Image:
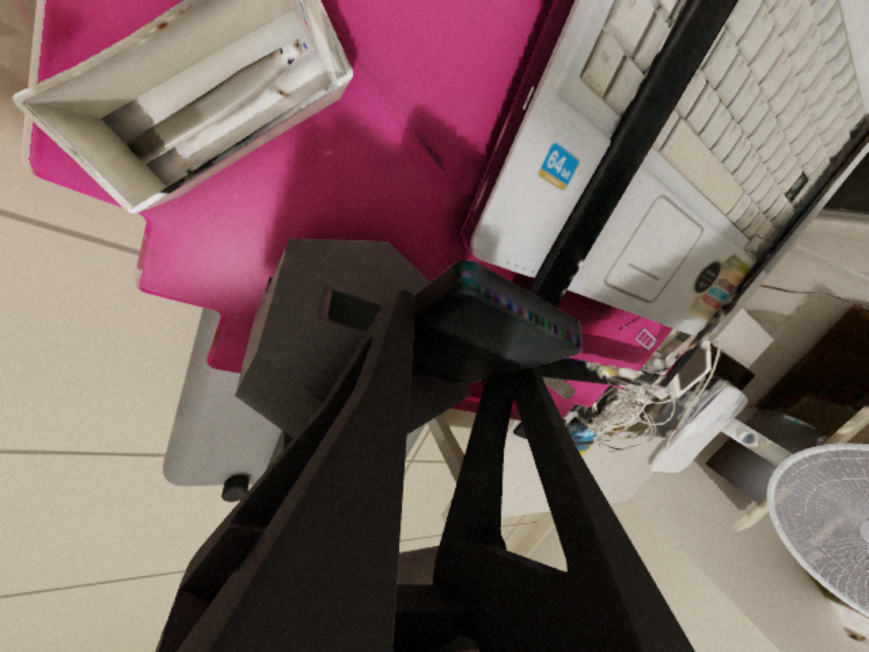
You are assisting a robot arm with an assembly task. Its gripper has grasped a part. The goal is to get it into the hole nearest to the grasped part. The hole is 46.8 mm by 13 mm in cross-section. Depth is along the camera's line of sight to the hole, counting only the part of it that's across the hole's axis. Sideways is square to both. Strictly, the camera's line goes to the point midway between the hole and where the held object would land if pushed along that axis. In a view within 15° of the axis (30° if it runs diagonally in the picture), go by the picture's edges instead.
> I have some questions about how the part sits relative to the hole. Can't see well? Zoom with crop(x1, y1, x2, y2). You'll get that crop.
crop(250, 160, 550, 460)
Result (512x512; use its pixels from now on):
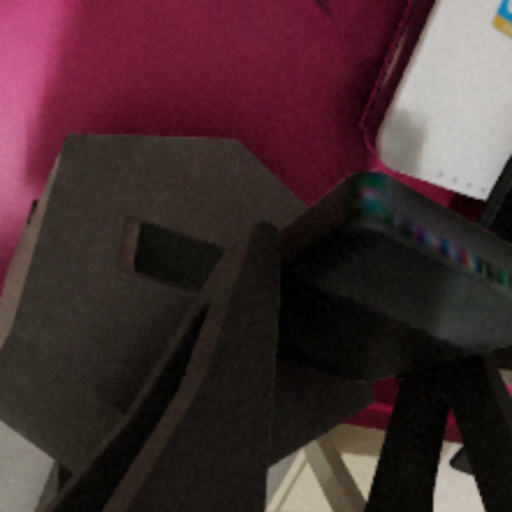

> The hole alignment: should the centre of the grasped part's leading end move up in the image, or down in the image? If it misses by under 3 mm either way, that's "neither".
Up

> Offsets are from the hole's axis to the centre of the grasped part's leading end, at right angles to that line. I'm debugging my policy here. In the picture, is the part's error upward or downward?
Downward

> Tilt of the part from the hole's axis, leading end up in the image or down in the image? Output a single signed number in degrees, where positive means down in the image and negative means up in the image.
-4

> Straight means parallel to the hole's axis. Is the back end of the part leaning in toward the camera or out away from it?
toward
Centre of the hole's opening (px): [234, 277]
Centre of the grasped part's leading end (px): [288, 342]
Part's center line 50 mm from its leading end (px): [459, 263]
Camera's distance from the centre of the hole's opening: 12.1 cm
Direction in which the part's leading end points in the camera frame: [-0.54, 0.32, 0.78]
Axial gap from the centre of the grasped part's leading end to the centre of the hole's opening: 5.2 mm
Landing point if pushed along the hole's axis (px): [275, 351]
